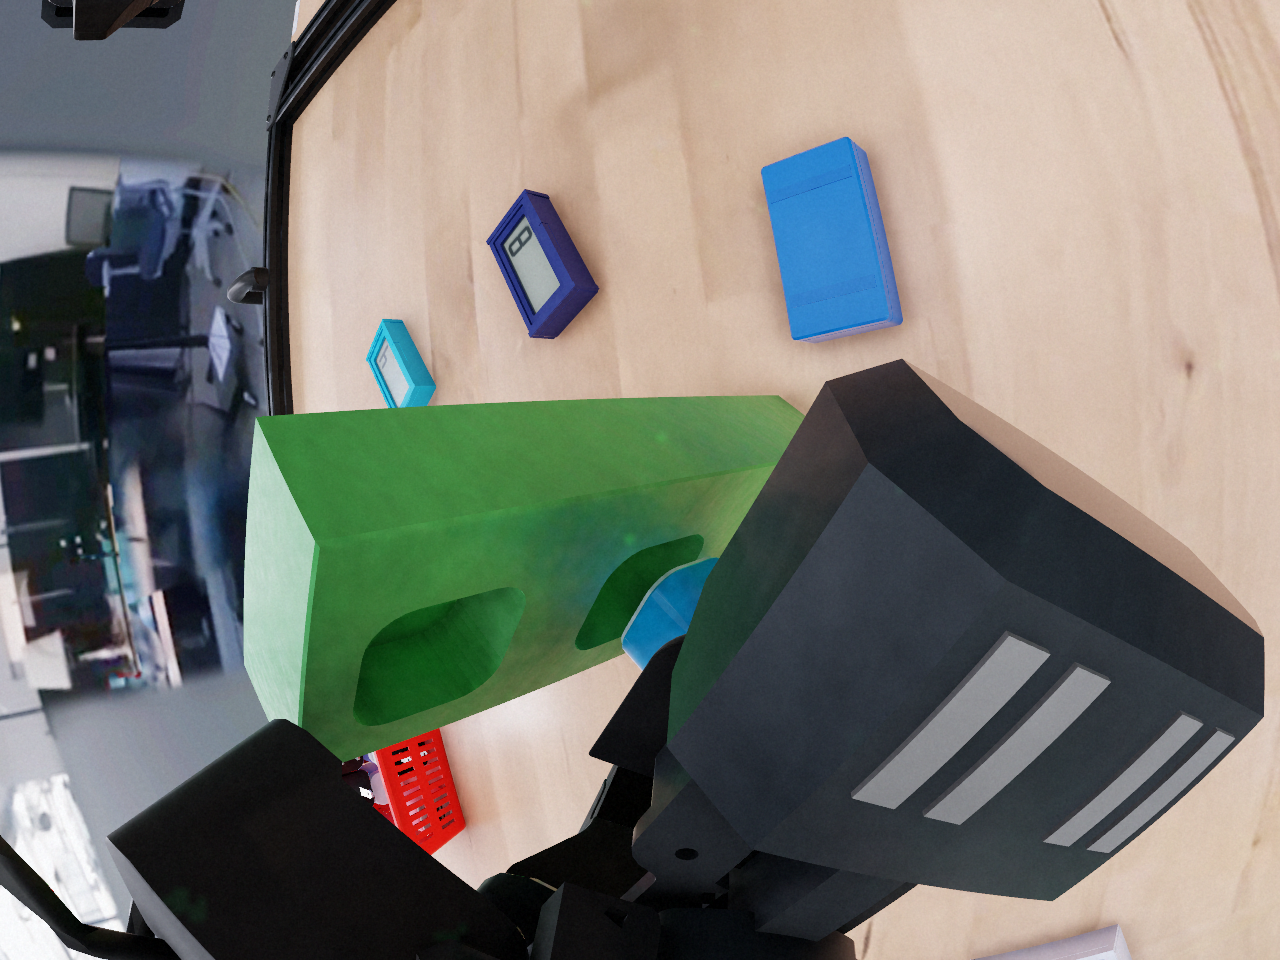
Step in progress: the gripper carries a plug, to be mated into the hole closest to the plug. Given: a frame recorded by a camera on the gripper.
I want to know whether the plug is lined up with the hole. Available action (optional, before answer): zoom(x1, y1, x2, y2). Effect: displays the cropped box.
zoom(490, 470, 740, 720)
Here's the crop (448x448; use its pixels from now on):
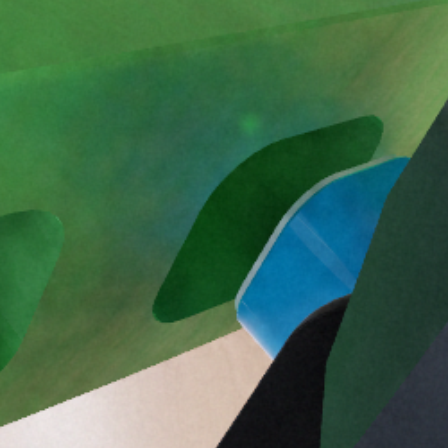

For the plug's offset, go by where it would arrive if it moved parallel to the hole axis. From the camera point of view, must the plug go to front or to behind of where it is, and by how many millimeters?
To front, 11.6 mm

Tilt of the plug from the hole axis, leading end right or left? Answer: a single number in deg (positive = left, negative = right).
1

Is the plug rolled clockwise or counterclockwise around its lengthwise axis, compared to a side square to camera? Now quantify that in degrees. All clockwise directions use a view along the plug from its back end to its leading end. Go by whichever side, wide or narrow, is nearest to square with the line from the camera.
36 degrees counterclockwise

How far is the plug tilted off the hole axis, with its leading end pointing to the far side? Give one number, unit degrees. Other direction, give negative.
-1

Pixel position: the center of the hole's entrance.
[271, 220]

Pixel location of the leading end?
[315, 229]

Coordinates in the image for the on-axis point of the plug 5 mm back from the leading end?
[338, 251]

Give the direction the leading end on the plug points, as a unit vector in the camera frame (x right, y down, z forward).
[-0.66, -0.60, 0.46]

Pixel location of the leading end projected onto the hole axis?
[276, 226]

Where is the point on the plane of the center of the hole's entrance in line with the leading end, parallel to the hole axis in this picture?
[309, 223]

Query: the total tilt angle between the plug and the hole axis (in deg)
2
